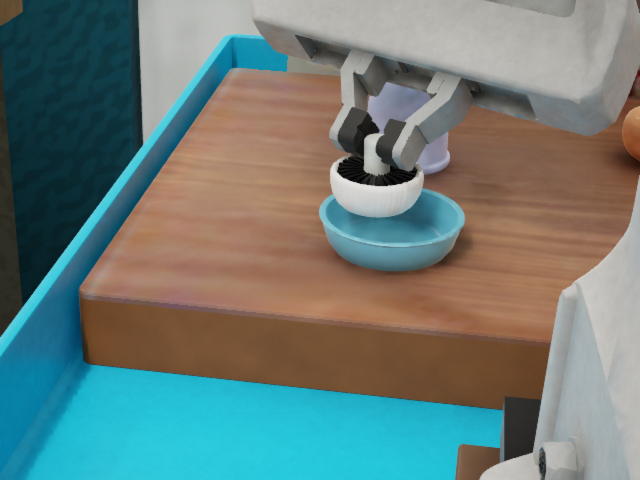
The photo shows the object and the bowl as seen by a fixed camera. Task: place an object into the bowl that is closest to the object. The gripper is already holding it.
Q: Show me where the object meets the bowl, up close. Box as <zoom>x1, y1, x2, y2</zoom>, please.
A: <zoom>200, 50, 480, 330</zoom>
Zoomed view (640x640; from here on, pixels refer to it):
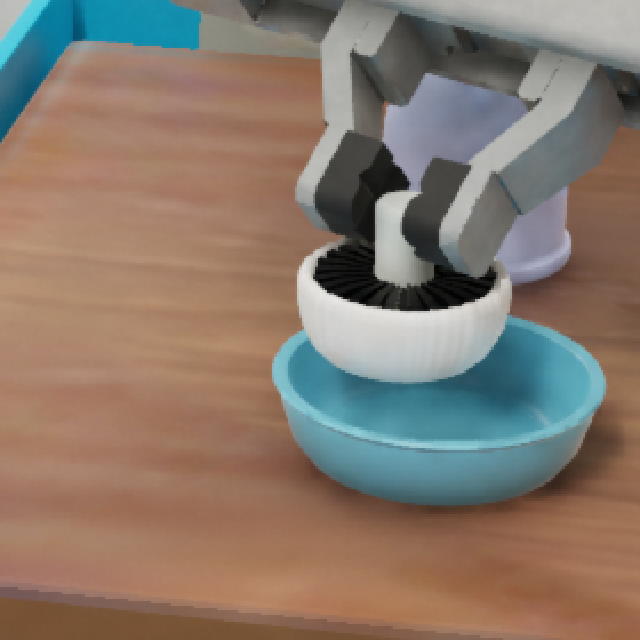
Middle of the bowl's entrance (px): (438, 371)
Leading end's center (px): (400, 351)
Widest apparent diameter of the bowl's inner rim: 306 px
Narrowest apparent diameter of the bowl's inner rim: 127 px
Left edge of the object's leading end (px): (318, 347)
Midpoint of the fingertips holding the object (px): (382, 244)
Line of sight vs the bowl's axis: 65°
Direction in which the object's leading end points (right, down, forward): [-0.02, 0.90, 0.44]
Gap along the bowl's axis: 5.5 mm
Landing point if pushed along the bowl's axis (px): (399, 374)
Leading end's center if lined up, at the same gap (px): (440, 348)
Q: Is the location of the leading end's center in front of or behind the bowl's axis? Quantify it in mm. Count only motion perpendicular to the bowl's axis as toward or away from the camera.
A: In front, 2.7 mm
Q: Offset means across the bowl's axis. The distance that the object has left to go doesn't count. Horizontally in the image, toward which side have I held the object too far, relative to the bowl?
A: The left.
